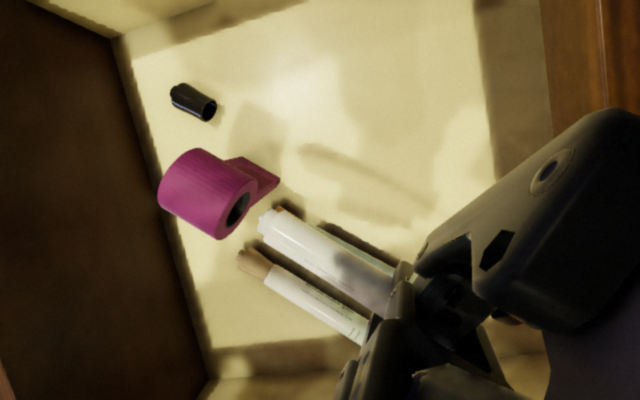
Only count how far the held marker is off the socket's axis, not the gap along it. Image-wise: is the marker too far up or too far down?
Too far up
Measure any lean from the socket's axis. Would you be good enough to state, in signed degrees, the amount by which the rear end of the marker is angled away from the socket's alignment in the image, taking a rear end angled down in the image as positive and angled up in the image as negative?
+2°
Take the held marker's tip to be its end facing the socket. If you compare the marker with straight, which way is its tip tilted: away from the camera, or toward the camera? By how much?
Away from the camera, 9 degrees
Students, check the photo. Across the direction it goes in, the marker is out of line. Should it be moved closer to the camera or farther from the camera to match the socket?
Farther
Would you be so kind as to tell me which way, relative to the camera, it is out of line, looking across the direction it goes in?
Toward the camera
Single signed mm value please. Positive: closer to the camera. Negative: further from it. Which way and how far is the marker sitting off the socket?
6.7
